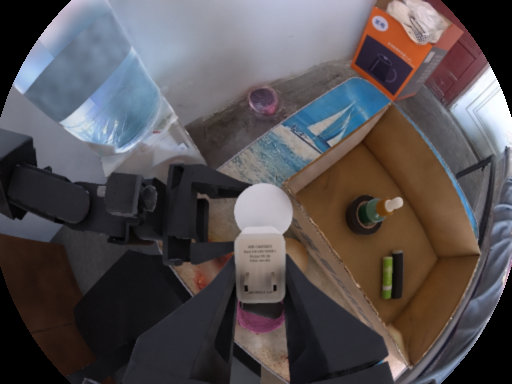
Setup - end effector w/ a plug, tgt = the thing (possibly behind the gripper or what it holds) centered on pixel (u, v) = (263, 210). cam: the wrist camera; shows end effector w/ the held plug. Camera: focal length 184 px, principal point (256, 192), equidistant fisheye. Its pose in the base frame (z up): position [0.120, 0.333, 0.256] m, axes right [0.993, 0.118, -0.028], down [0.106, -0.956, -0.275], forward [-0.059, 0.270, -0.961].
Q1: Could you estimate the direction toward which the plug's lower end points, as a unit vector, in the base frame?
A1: [-0.03, 0.16, -0.99]
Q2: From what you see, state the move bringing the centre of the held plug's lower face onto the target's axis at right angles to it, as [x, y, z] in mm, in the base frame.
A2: [-1.2, 34.1, 0.0]
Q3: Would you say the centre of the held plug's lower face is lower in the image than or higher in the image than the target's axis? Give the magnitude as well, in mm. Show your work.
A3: Lower end at (260, 251), target at (263, 210)
Gap along the axis ≈ 11.5 mm
Pushed straight on, it lands at (260, 251)
Its miss has a component of 40.3 px down in the image
Scale that way ≈ 1.19 px/mm
Offset = 40.3 / 1.19 = 33.9 mm
Answer: Lower, 33.9 mm
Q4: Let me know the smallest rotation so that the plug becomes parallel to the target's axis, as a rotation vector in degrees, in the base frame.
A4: [-9, -1, 0]
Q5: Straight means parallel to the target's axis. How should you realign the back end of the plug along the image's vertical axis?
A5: Tilt it up
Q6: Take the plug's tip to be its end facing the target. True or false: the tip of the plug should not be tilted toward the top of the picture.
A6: True
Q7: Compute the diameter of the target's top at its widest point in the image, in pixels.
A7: 58 px
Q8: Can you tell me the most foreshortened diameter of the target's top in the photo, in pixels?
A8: 57 px
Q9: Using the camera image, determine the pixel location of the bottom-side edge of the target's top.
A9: (263, 240)
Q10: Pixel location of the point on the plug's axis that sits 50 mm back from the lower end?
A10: (260, 271)
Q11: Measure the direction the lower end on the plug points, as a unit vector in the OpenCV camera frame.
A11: [0.02, 0.11, 0.99]
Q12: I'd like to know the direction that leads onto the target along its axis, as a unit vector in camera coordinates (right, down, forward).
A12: [0.03, 0.27, 0.96]
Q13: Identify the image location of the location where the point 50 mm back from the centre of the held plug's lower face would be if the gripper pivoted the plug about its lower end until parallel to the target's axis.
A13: (259, 256)
